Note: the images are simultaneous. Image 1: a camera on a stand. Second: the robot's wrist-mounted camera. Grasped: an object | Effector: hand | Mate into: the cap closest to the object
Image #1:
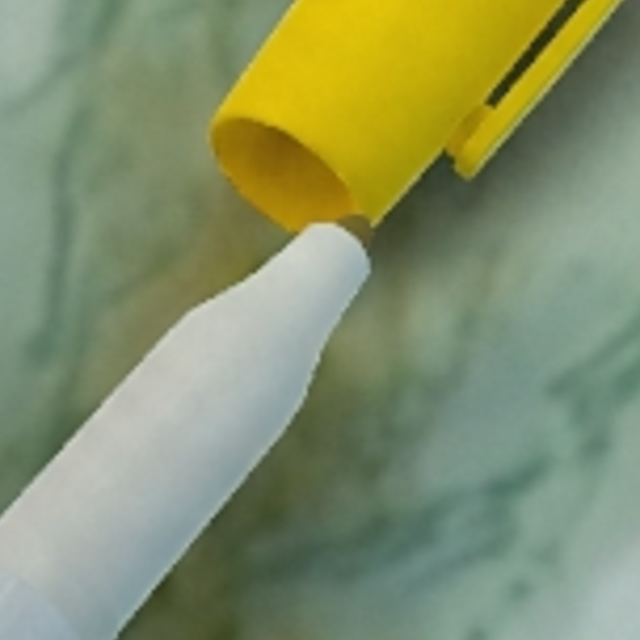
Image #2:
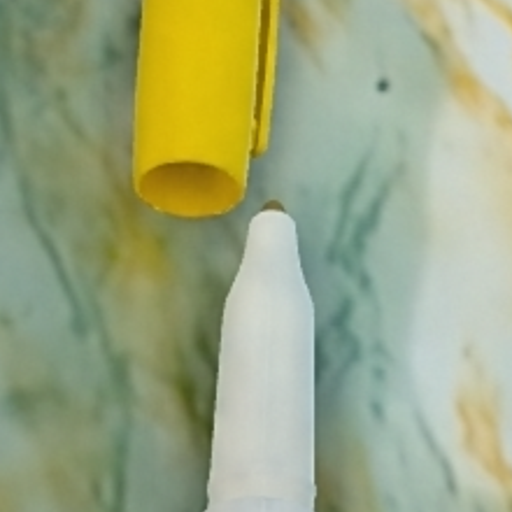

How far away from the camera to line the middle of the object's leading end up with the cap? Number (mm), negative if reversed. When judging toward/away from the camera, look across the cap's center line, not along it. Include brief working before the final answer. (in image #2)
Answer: Image #2: leading end at (273,201), cap at (189,189)
Image #1: leading end at (366,219), cap at (286,180)
Let g be the gap along the axis, d the offset away from image #2's camera, and s the offset to the right in image #2
s ≈ 8.0 mm
In image #2 it looks 0.5 mm out along the axis: 0.84 g + 0.54 d - 0.02 s = 0.5
In image #1 it looks 4.7 mm across the axis (right is positive): 0.62 d + 0.78 s = 4.7
Solving: g = 2.4 mm, d = -2.5 mm
Answer: 2.5

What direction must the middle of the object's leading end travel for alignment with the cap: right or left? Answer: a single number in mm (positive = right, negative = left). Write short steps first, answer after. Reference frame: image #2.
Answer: Leading end at (273,201), cap at (189,189)
Gap along the axis ≈ 2.3 mm
Pushed straight in, it lands at (274,180)
Its miss has a component of 84.7 px right
Scale that way ≈ 10.62 px/mm
Offset = 84.7 / 10.62 = 8.0 mm
Answer: -8.0

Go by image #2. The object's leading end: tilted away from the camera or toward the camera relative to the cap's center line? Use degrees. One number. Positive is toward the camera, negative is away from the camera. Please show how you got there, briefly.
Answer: If it were straight, the object would be seen about 58° from end-on
It's seen about 54° from end-on
Its rear end leans 58 - 54 = 4° toward the camera, so its leading end points away from the camera
Answer: -4

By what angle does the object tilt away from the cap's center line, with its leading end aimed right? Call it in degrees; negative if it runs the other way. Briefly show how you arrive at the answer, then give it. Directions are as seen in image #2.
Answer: Leading end at (273,201)
20 mm back along its center line: (265,388)
If it were straight, that would be at (265,394)
The difference has a component of 0.7 px left
At about 11.49 px/mm, that's 0.7 / 11.49 = 0.1 mm
Its rear end leans asin(0.1 / 20) = 0° that way
Answer: 0
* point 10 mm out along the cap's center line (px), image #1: (184,308)
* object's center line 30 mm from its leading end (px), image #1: (44,591)
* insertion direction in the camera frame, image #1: [0.56, -0.69, 0.46]
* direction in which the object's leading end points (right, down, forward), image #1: [0.57, -0.65, 0.50]
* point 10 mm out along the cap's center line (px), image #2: (182,281)
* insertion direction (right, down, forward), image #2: [0.03, -0.87, 0.50]
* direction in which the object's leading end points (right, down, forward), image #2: [0.02, -0.84, 0.55]
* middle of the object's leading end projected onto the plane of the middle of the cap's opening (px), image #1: (389,189)

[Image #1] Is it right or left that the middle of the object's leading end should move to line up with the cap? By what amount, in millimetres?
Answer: left, 4.7 mm

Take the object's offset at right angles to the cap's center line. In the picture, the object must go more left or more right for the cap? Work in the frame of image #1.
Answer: More left
